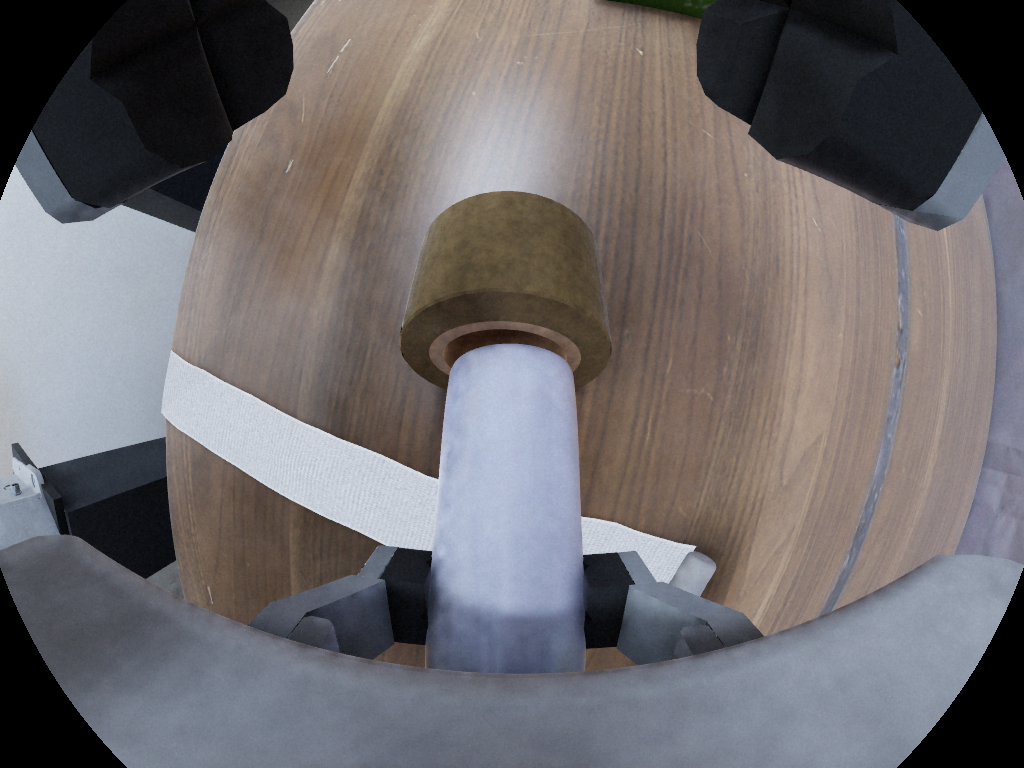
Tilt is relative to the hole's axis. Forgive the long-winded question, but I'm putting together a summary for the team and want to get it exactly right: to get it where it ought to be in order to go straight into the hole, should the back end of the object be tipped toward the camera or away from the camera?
Away
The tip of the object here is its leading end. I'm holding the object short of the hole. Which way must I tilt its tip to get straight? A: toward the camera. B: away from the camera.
A
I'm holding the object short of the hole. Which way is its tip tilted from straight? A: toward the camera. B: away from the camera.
B
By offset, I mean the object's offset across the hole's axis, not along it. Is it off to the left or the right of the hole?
right
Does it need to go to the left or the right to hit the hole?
left
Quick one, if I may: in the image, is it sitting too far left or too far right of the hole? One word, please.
right
